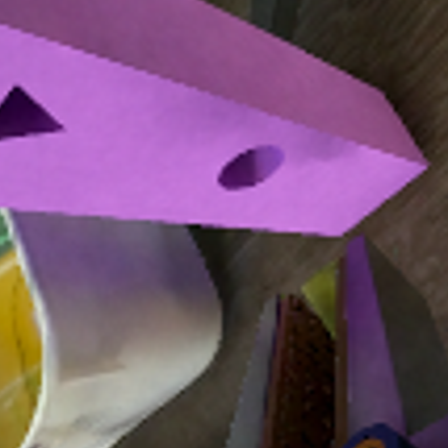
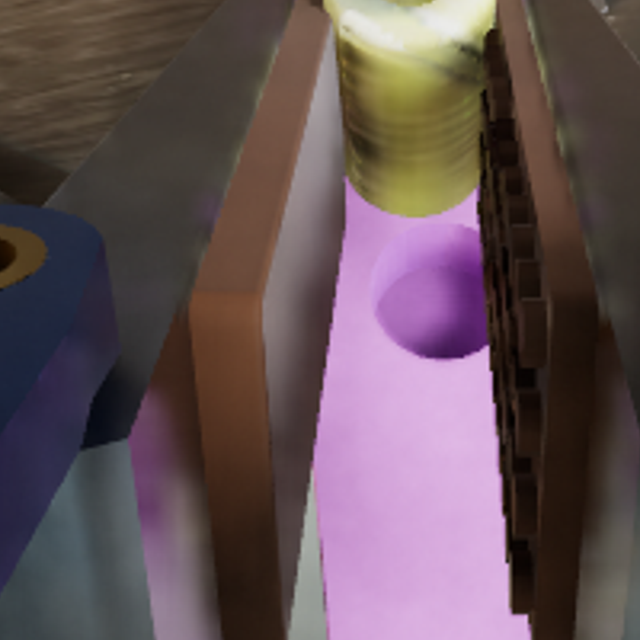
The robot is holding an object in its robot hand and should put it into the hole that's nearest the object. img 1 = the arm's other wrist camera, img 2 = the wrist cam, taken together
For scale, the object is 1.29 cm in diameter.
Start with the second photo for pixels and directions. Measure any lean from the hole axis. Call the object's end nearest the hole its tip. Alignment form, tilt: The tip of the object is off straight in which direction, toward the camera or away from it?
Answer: The tip is off straight by 11° toward the camera.

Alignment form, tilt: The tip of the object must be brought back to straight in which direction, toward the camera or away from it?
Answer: The tip must be brought back 11° away from the camera.

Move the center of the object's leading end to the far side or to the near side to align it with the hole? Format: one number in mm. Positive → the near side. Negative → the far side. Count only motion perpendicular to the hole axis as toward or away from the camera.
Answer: 1.5

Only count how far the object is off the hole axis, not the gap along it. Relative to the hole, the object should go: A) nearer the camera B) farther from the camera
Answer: A
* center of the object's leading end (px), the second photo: (414, 162)
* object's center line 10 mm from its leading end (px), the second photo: (413, 89)
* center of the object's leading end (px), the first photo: (324, 269)
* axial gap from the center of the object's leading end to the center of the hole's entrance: 28.9 mm
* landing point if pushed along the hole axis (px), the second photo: (414, 276)
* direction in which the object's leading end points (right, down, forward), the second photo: [0.00, 0.49, 0.87]
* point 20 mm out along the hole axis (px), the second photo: (446, 218)

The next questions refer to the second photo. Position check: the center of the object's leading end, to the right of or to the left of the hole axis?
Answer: left

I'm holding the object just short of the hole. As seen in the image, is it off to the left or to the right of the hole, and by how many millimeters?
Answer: To the left, 3.1 mm
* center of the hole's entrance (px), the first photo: (251, 168)
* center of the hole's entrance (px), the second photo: (441, 289)
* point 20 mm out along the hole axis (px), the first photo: (291, 242)
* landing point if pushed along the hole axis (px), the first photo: (265, 162)

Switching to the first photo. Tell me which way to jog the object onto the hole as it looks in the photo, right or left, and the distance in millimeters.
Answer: Left, 3.4 millimeters

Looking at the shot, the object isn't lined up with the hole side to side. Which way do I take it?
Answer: Left
